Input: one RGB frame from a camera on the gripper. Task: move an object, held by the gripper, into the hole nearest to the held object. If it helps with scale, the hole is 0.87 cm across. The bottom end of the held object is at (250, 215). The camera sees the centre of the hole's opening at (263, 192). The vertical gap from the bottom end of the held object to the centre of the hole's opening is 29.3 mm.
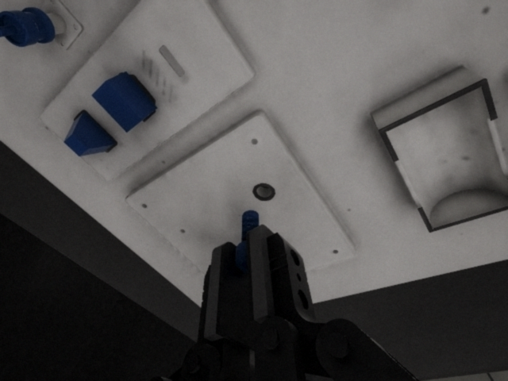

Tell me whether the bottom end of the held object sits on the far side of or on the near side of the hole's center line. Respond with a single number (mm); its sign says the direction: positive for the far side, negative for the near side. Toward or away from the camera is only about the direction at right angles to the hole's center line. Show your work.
Leading end at (250, 215), hole at (263, 192)
Gap along the axis ≈ 29.3 mm
Pushed straight in, it lands at (259, 181)
Its miss has a component of 9.8 px to the near side
Scale that way ≈ 1.42 px/mm
Offset = 9.8 / 1.42 = 6.9 mm
=> -6.9
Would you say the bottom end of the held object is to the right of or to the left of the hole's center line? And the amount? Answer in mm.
3.8 mm left
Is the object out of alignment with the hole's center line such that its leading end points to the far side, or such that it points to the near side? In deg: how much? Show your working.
If it were straight, the object would be seen about 43° from end-on
It's seen about 45° from end-on
Its back end leans 45 - 43 = 2° to the far side, so its leading end points to the near side
=> 2° to the near side
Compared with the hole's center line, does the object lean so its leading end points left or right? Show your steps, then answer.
Leading end at (250, 215)
10 mm back along its center line: (250, 231)
If it were straight, that would be at (246, 230)
The difference has a component of 4.2 px right
At about 2.23 px/mm, that's 4.2 / 2.23 = 1.9 mm
Its back end leans asin(1.9 / 10) = 11° that way, so its leading end points left
=> left
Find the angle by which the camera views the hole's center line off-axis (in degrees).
37
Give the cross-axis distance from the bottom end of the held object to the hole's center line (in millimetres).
7.9
